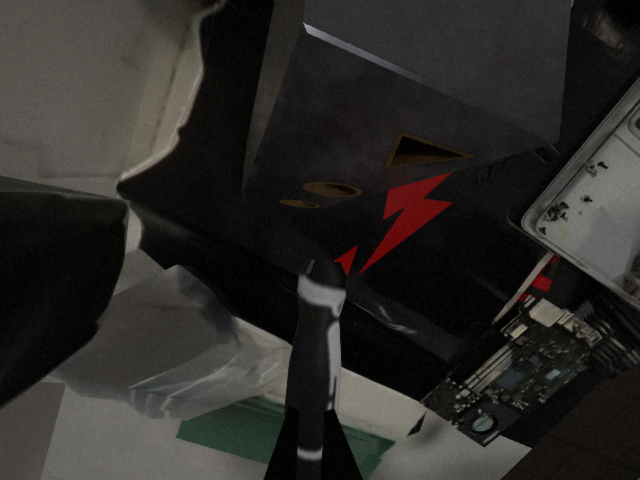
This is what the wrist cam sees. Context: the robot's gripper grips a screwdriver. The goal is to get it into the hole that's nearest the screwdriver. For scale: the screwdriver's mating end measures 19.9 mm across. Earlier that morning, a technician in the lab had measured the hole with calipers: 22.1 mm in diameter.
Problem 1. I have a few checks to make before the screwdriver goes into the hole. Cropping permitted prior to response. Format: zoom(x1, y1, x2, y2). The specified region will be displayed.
zoom(160, 120, 510, 470)
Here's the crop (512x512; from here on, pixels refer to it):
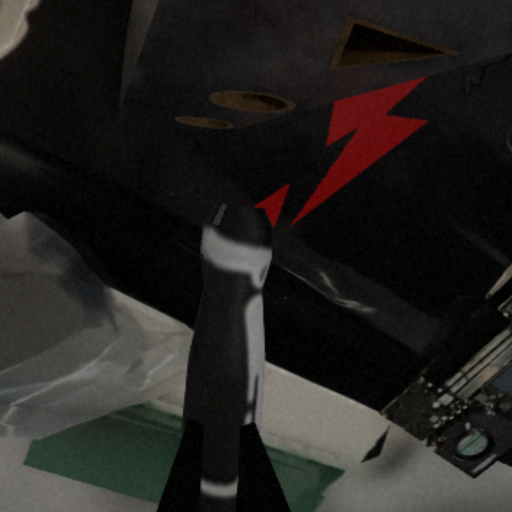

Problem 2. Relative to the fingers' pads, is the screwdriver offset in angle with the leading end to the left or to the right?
right

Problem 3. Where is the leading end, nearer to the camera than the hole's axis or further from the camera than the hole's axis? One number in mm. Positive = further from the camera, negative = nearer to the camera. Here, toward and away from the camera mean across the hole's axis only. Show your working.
Leading end at [240, 206], hole at [251, 102]
Gap along the axis ≈ 31.8 mm
Pushed straight in, it lands at [251, 95]
Its miss has a component of 7.3 px nearer to the camera
Scale that way ≈ 0.8 px/mm
Offset = 7.3 / 0.8 = 9.1 mm
Answer: -9.1

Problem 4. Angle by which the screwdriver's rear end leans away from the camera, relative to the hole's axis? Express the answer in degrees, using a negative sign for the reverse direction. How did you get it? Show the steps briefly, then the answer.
Leading end at [240, 206]
50 mm back along its center line: [224, 392]
If it were straight, that would be at [221, 382]
The difference has a component of 11.0 px nearer to the camera
At about 2.17 px/mm, that's 11.0 / 2.17 = 5.1 mm
Its rear end leans asin(5.1 / 50) = 6° that way, so its leading end points further from the camera
Answer: -6

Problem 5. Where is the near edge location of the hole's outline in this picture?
[252, 93]

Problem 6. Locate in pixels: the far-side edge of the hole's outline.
[250, 110]

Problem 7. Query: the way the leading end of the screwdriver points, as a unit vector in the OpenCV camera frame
[0.09, -0.99, 0.12]

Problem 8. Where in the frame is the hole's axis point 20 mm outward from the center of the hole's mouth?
[245, 166]

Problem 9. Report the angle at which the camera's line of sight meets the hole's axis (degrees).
77°

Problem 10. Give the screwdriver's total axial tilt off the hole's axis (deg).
6°
